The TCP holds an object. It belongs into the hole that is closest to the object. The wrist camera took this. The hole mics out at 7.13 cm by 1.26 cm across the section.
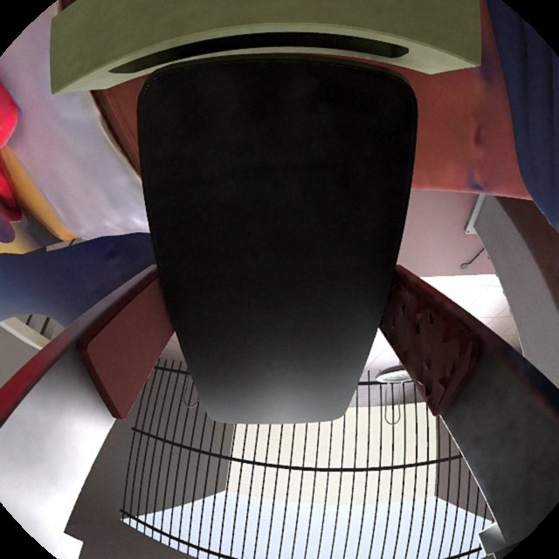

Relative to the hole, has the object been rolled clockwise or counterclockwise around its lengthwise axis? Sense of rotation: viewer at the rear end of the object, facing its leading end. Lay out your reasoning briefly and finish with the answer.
Across its leading end, its midline runs from (155, 70) to (400, 73)
Matched to the hole, that would run from (162, 73) to (406, 70)
So it's rolled about 8° clockwise
Answer: Clockwise

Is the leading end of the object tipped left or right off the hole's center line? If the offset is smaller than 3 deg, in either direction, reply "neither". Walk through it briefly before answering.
Leading end at (279, 56)
50 mm back along its center line: (277, 250)
If it were straight, that would be at (278, 239)
The difference has a component of 2.4 px left
At about 3.6 px/mm, that's 2.4 / 3.6 = 0.7 mm
Its rear end leans asin(0.7 / 50) = 1° that way, so its leading end points right
Answer: neither

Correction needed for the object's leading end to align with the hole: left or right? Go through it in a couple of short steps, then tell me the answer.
Leading end at (279, 56), hole at (245, 42)
Gap along the axis ≈ 3.6 mm
Pushed straight in, it lands at (279, 43)
Its miss has a component of 34.1 px right
Scale that way ≈ 4.47 px/mm
Offset = 34.1 / 4.47 = 7.6 mm
Answer: Left

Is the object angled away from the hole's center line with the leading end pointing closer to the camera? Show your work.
Leading end at (279, 56)
50 mm back along its center line: (277, 250)
If it were straight, that would be at (278, 239)
The difference has a component of 12.5 px closer to the camera
At about 1.82 px/mm, that's 12.5 / 1.82 = 6.9 mm
Its rear end leans asin(6.9 / 50) = 8° that way, so its leading end points farther from the camera
Answer: No

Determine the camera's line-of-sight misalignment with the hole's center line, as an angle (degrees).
73

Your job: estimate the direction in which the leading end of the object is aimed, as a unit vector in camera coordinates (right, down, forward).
[0.01, -0.86, -0.51]

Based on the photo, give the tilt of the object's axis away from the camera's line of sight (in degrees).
68

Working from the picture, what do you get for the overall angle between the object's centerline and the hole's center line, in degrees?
8
